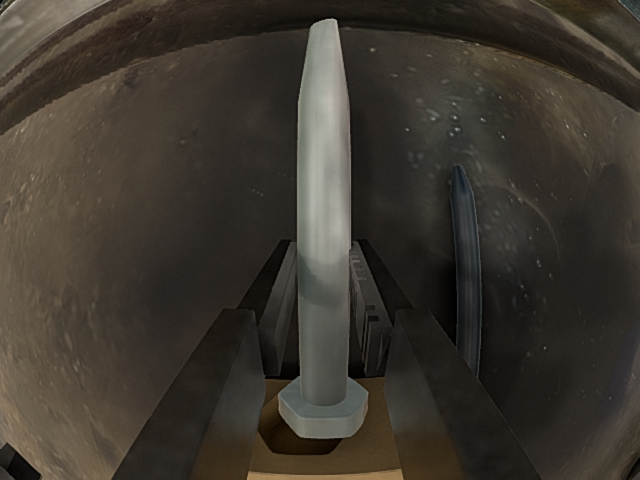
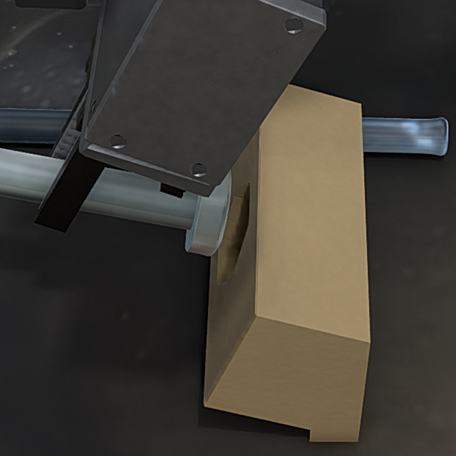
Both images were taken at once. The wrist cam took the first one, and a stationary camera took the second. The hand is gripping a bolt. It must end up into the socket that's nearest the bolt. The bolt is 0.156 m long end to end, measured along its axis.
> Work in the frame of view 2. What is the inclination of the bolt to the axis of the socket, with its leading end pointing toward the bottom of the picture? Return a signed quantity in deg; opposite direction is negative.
-4

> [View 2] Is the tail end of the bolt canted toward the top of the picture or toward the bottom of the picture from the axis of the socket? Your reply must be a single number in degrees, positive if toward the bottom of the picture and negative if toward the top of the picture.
4

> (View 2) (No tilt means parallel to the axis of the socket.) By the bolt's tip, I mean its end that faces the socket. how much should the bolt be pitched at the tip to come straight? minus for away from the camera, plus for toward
-5°

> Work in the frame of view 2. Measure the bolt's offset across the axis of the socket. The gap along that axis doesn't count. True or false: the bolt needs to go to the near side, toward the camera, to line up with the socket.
True

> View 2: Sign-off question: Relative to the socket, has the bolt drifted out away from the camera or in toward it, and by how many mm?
Out away from the camera, 5.8 mm

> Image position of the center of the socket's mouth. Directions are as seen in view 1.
(301, 420)

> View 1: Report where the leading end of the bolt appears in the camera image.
(323, 415)

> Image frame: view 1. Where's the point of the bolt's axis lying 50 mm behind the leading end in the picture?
(324, 301)

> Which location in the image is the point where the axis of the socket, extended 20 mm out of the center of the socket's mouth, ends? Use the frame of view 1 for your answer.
(298, 386)

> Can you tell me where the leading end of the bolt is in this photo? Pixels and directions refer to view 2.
(225, 213)

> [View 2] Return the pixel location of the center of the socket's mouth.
(233, 234)

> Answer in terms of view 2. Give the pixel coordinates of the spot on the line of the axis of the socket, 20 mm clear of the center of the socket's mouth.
(182, 222)

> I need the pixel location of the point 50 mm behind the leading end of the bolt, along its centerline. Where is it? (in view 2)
(95, 189)

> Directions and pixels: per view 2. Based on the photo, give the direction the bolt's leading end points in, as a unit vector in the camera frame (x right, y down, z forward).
[0.98, 0.18, 0.13]

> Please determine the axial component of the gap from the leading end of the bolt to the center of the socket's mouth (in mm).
3.7 mm

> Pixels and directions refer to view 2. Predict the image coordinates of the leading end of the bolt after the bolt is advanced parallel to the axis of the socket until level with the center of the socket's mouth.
(234, 215)

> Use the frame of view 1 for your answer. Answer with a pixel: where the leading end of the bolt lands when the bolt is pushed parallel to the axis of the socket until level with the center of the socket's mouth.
(323, 421)
